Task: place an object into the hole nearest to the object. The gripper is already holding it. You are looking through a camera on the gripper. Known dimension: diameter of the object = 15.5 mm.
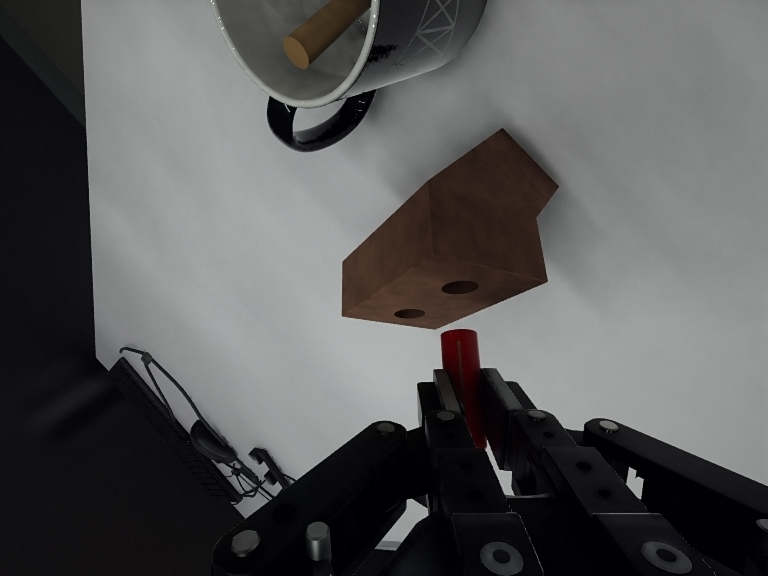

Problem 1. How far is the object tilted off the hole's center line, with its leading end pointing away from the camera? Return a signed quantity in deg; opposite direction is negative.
1
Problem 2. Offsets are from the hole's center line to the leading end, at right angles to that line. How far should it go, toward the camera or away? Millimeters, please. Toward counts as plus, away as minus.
-2.6 mm
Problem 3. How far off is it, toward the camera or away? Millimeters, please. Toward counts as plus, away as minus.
+2.6 mm
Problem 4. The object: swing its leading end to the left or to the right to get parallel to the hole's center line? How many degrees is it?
Left, 1°
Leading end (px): (458, 333)
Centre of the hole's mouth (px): (459, 287)
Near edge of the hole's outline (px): (459, 280)
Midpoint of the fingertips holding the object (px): (462, 390)
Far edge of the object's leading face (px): (459, 338)
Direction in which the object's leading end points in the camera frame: [-0.01, -0.93, 0.37]
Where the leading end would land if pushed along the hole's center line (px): (454, 286)
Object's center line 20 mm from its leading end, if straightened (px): (463, 381)
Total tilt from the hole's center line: 1°
